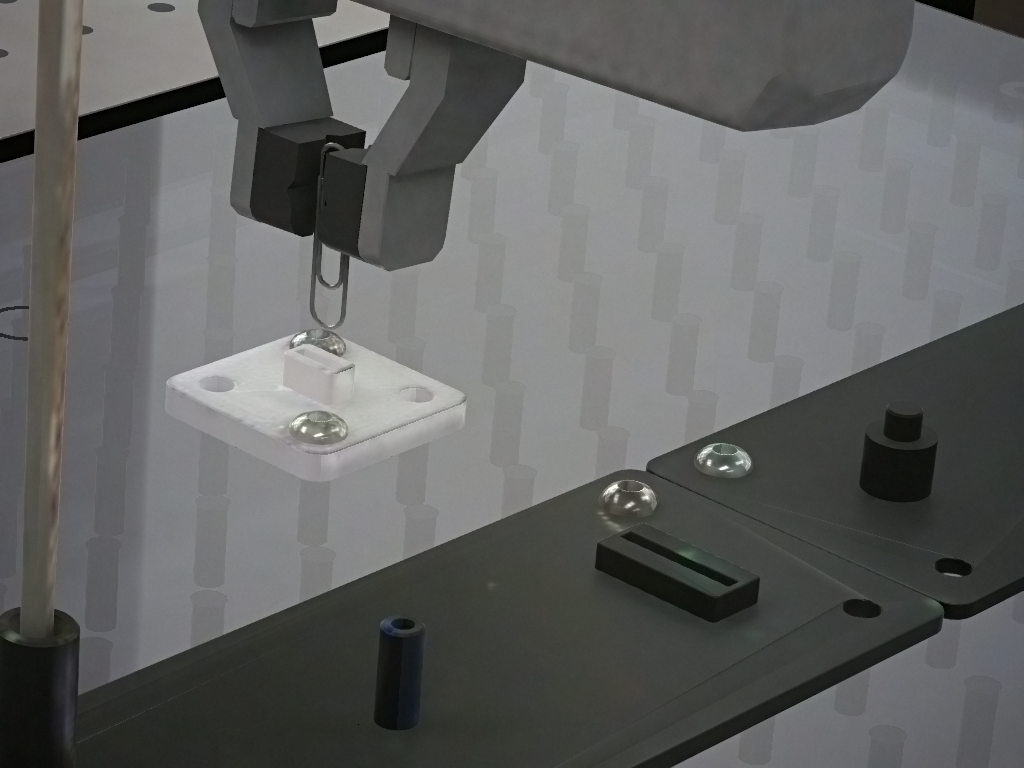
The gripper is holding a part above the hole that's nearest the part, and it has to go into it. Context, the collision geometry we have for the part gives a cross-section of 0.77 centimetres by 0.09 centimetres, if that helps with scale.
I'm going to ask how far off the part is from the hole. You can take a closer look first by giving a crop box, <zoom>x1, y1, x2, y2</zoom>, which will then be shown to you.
<zoom>230, 180, 430, 380</zoom>
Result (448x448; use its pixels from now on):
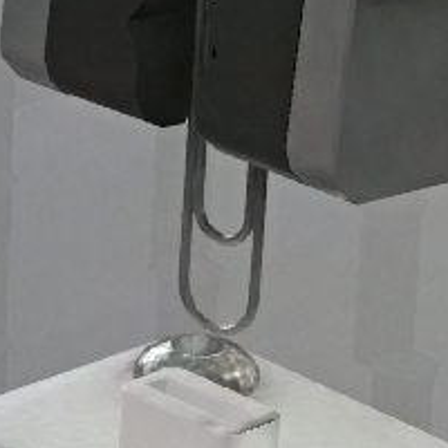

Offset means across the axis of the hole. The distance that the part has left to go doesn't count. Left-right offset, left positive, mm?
-0.9 mm

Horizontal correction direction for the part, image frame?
left

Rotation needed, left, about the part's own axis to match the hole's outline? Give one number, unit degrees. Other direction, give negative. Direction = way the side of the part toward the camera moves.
8

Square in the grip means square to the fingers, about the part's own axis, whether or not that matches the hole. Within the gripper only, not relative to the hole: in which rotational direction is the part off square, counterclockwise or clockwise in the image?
Counterclockwise

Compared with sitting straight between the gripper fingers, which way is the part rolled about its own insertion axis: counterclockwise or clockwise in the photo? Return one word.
counterclockwise
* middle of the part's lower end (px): (215, 335)
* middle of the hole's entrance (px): (200, 400)
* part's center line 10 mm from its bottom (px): (223, 216)
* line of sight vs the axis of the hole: 66 deg
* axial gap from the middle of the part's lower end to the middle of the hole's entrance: 5.6 mm
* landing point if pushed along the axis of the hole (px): (211, 400)
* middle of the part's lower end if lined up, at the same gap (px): (204, 335)
